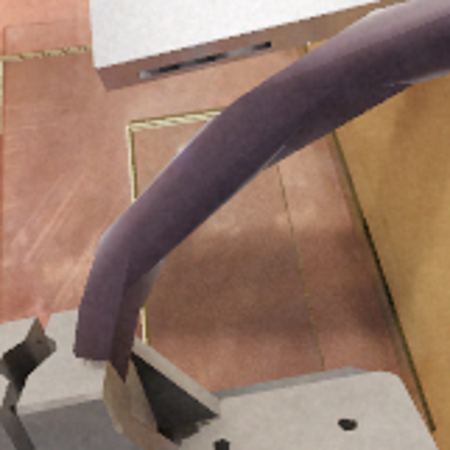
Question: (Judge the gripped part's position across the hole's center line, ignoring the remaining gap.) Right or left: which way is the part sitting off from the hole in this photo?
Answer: left
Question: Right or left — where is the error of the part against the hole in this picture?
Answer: Left
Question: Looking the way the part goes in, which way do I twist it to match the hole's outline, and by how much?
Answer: Counterclockwise, 4°
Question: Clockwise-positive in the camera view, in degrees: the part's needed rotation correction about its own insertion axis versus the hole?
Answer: -4°
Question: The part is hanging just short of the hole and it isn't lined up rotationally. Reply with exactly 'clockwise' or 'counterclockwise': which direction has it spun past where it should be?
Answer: clockwise
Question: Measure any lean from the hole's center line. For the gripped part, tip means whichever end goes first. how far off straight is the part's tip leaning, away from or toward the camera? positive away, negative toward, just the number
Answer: -2°
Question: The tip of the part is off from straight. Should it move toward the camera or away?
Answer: away
